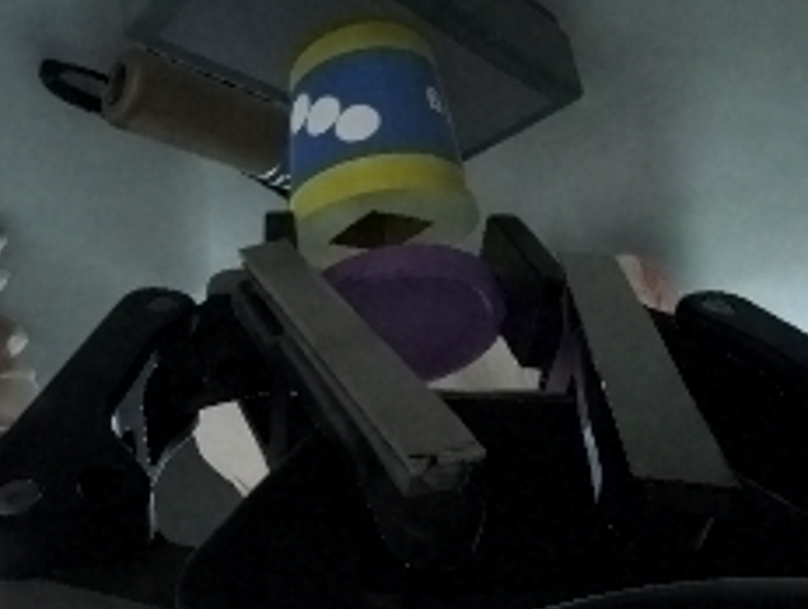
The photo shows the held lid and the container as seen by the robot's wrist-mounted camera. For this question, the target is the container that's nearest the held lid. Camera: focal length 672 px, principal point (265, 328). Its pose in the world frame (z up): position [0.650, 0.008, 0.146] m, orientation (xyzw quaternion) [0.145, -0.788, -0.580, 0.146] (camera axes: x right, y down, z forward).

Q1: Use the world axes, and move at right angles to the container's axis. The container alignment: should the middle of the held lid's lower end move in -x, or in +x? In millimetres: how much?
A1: -x, 0.6 mm
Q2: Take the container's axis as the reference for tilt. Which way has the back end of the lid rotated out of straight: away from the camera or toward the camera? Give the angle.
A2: Toward the camera, 19°
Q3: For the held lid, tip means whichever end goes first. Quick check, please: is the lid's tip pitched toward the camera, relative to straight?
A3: No
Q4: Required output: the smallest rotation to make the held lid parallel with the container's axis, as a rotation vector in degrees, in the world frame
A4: [-17, -8, 0]
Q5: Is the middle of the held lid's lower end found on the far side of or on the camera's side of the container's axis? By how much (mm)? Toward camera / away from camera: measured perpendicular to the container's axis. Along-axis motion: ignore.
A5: camera's side, 1.5 mm
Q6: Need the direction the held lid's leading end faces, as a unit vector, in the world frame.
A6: [-0.14, 0.30, -0.94]
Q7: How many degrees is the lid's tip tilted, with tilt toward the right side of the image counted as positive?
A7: -3°
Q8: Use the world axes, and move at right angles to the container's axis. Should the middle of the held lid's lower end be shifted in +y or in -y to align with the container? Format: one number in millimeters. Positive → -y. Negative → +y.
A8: -1.4
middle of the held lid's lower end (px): (392, 316)
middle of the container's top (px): (380, 234)
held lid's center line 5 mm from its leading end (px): (395, 333)
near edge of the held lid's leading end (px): (380, 244)
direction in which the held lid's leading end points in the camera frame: [-0.05, -0.81, 0.58]
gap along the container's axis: 22.0 mm
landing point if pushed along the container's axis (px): (381, 231)
